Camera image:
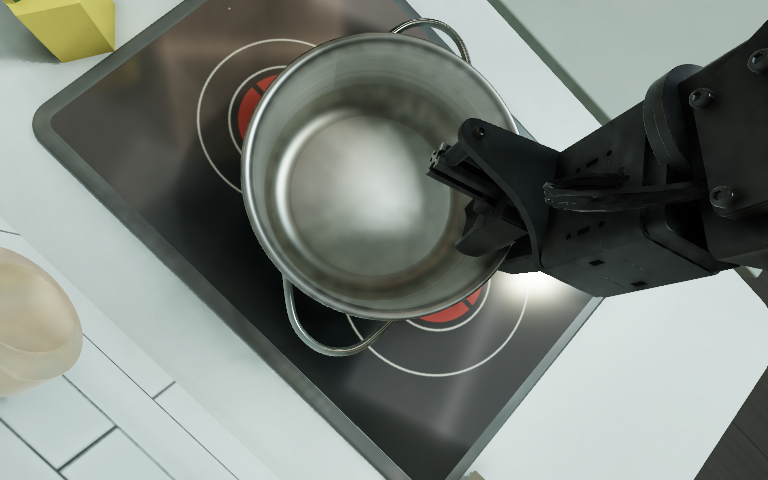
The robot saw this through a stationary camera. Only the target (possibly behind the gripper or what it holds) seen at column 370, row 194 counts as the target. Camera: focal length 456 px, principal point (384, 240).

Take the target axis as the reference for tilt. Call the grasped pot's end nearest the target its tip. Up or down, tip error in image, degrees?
Up 2°
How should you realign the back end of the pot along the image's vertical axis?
Tilt it up
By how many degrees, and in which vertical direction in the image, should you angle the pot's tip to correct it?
2° down
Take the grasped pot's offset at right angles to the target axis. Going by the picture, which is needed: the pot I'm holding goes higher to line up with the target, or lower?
higher
